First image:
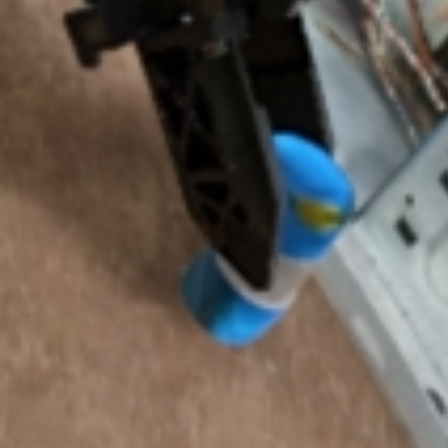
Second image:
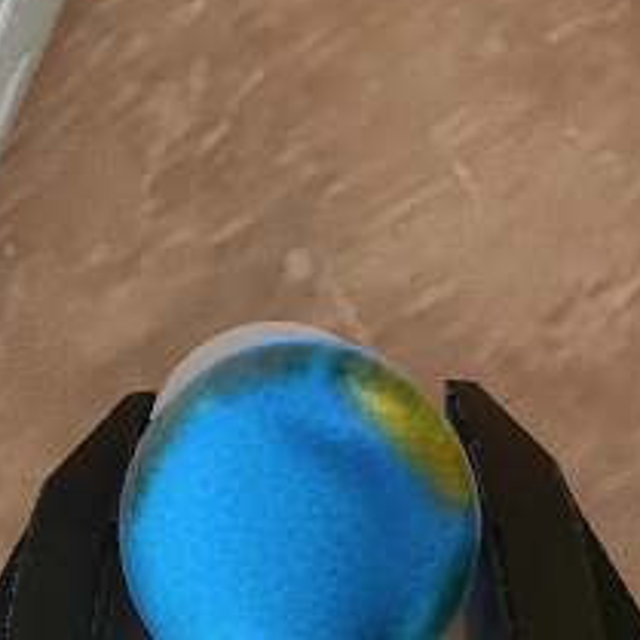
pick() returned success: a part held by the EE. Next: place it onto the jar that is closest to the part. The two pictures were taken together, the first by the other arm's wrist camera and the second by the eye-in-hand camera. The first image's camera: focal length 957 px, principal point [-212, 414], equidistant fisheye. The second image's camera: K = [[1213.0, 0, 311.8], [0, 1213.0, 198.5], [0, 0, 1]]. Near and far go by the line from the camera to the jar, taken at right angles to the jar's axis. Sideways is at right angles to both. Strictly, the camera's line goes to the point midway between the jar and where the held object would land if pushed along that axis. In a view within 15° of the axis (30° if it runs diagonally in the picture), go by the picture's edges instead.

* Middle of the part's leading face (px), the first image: [280, 219]
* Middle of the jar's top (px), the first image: [287, 232]
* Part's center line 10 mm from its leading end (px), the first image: [296, 195]
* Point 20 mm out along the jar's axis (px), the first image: [326, 190]
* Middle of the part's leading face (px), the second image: [302, 494]
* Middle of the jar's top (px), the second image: [267, 453]
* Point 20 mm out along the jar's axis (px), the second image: [255, 456]
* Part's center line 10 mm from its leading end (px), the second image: [300, 512]
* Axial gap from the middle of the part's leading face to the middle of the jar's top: 4 mm
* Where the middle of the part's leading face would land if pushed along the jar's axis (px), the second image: [303, 492]
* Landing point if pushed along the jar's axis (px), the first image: [272, 227]
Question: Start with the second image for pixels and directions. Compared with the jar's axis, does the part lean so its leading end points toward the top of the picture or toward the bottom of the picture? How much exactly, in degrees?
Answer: Up, 7 degrees
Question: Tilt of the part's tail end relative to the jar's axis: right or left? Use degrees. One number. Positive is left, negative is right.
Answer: -1
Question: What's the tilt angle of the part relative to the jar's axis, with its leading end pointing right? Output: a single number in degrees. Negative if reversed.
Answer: -1
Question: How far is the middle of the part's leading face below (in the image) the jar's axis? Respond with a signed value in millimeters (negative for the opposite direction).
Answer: 4
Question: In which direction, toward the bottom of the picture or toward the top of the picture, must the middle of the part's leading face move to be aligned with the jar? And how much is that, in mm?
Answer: Up, 4 mm
